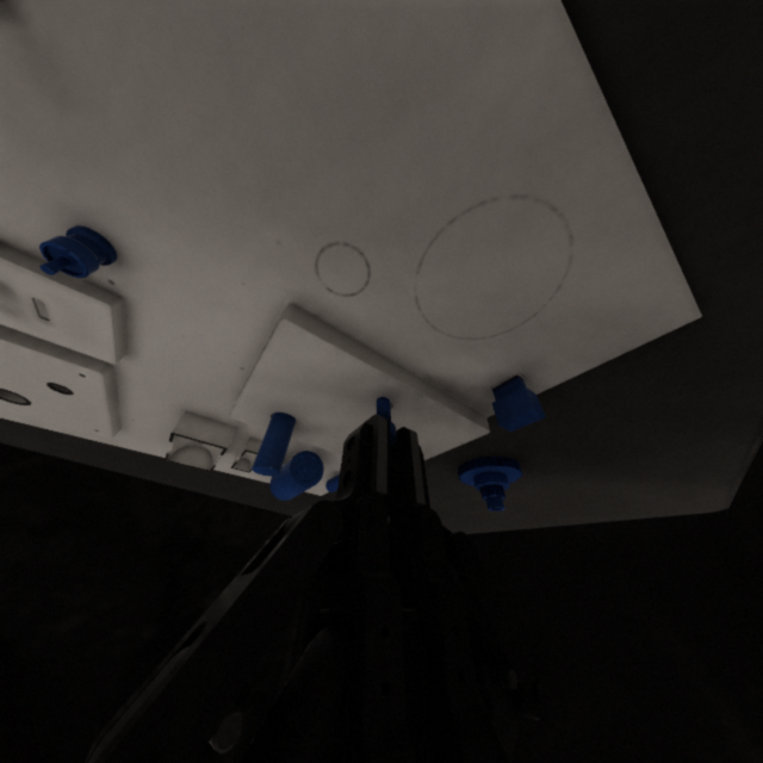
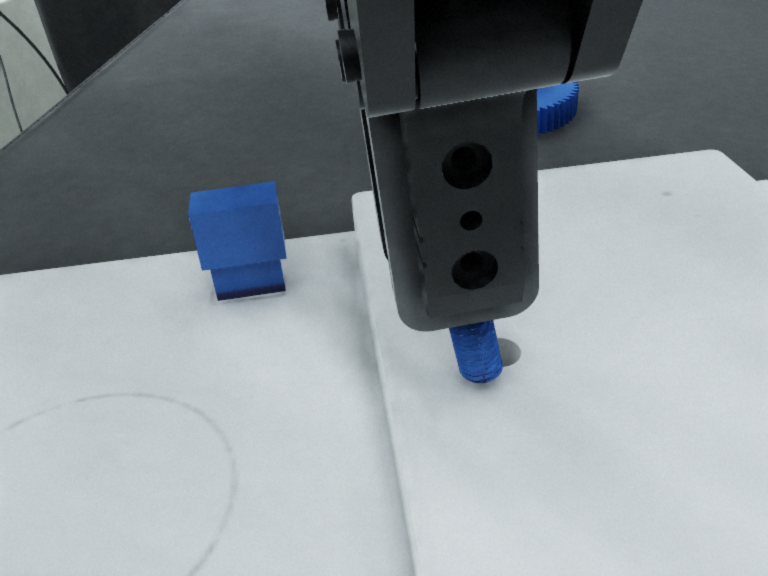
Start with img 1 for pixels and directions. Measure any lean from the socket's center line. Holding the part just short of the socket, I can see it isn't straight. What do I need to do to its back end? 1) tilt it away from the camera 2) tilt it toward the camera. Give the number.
1

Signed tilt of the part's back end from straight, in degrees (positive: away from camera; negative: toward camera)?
-10°

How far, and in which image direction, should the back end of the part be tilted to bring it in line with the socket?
4° to the left

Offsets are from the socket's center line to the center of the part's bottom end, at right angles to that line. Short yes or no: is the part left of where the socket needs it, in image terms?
Yes

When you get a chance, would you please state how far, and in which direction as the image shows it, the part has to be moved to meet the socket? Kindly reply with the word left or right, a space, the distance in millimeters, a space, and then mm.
right 2.2 mm

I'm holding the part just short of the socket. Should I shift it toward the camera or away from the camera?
I should shift it away from the camera.

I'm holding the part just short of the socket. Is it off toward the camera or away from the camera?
It's off toward the camera.

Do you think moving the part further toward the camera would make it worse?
Yes
